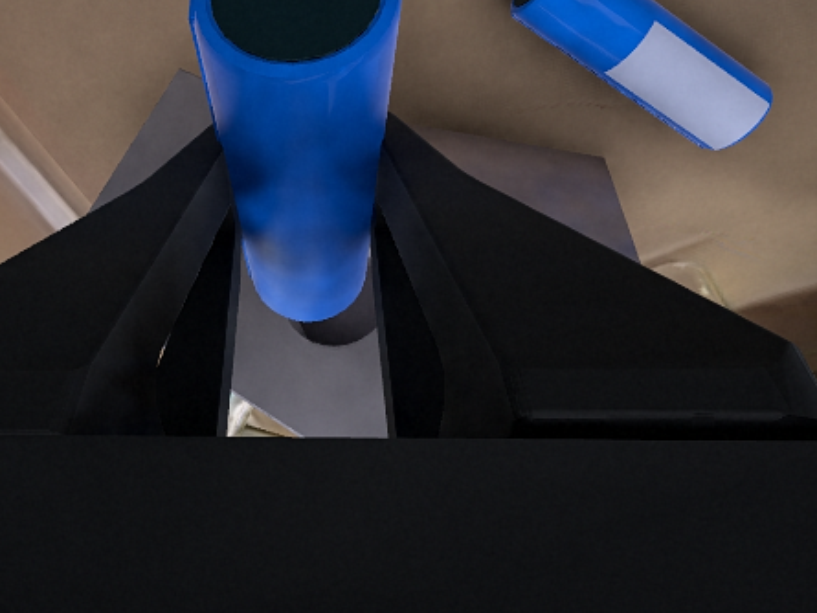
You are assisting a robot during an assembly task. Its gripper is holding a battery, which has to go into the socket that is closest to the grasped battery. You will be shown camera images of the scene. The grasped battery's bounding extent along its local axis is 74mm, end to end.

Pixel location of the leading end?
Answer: (307,271)
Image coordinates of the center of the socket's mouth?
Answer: (334,291)
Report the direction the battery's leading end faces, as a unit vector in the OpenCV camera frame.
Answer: [0.11, 0.36, 0.93]
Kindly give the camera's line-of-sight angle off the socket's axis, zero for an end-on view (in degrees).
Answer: 18.8 degrees
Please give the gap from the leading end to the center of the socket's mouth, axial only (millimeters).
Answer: 33.1 mm
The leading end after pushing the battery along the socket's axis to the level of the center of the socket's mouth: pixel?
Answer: (338,311)
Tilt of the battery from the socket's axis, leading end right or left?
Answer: Left
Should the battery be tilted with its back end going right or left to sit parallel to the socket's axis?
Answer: Left
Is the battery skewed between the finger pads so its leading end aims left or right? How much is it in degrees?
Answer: Right, 0.1 degrees
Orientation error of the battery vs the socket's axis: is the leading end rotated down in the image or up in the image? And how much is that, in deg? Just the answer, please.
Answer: Down, 6.1 degrees
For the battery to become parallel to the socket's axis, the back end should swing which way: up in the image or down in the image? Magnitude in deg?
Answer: Down, 6.1 degrees
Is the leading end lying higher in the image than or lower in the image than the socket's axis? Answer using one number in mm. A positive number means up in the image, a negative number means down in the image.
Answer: -4.8
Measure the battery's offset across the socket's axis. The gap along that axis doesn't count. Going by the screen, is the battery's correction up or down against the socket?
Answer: The correction is up on the screen.
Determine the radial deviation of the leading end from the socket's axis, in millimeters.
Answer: 4.9 mm
